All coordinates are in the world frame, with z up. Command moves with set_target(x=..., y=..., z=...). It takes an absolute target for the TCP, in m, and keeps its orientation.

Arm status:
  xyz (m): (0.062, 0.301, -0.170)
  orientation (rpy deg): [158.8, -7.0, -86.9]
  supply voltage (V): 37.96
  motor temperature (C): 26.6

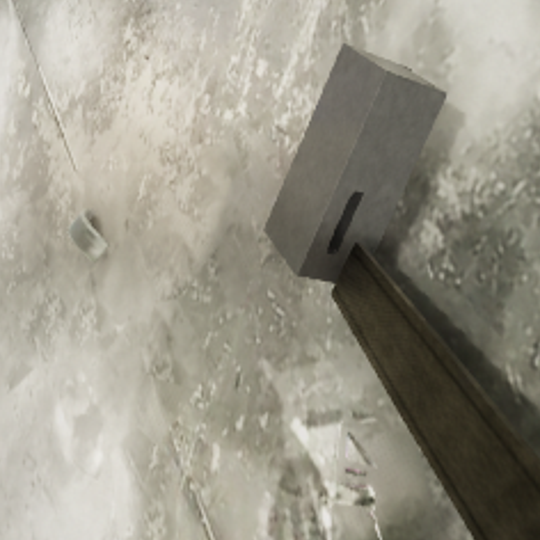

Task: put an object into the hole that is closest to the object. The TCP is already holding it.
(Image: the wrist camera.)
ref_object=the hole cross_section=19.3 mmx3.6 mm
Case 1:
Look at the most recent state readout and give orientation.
[158.8, -7.0, -86.9]

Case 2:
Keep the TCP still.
set_target(x=0.062, y=0.301, z=-0.170)
